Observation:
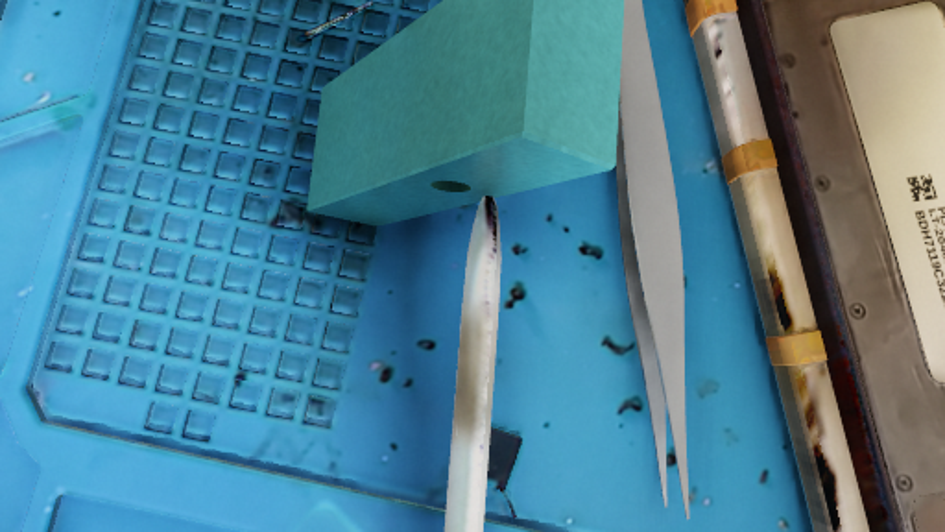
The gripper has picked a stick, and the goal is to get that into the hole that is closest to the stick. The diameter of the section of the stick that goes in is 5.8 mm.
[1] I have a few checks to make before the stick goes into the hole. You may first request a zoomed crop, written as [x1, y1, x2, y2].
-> [340, 120, 580, 360]
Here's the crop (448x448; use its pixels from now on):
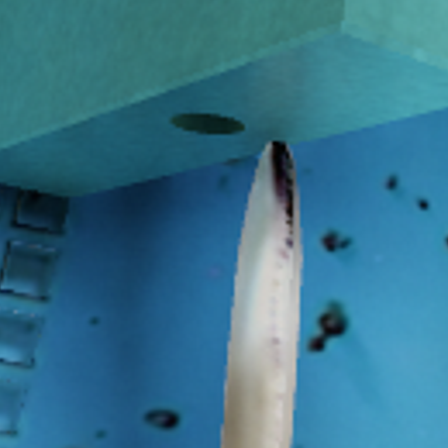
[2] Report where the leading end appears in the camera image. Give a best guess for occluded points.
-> [278, 144]
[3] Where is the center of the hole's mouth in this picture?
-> [207, 124]
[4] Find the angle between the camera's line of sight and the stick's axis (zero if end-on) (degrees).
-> 75°
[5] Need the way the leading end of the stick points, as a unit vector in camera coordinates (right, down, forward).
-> [0.08, -0.99, 0.14]
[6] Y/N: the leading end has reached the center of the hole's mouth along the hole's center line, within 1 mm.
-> yes
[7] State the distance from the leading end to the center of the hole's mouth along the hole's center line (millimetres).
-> 0.4 mm
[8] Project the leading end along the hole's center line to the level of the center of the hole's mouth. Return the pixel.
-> [278, 139]
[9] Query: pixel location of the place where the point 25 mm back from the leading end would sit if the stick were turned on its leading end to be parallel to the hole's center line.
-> [254, 421]
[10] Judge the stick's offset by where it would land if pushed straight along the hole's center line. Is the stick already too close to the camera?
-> No
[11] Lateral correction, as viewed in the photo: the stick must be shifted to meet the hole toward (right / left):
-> Left
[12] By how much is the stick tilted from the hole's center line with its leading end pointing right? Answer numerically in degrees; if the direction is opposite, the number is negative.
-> 0
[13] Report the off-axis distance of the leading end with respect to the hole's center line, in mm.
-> 7.1 mm
